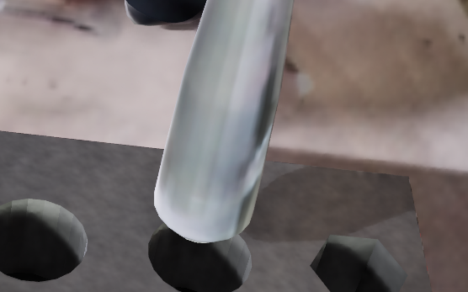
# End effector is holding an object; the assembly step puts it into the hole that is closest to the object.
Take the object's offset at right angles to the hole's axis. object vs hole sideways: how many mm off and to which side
3.4 mm, left
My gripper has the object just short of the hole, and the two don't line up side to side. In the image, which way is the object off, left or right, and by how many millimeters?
Left, 3.4 mm
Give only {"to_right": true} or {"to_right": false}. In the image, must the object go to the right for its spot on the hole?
{"to_right": true}
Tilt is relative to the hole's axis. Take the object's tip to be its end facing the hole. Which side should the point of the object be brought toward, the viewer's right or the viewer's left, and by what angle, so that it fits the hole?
The viewer's left, 2°
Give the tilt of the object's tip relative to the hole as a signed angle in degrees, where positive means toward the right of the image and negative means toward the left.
+2°
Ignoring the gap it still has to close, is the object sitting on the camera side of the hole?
No
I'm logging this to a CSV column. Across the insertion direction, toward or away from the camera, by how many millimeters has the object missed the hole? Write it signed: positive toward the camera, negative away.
-3.0
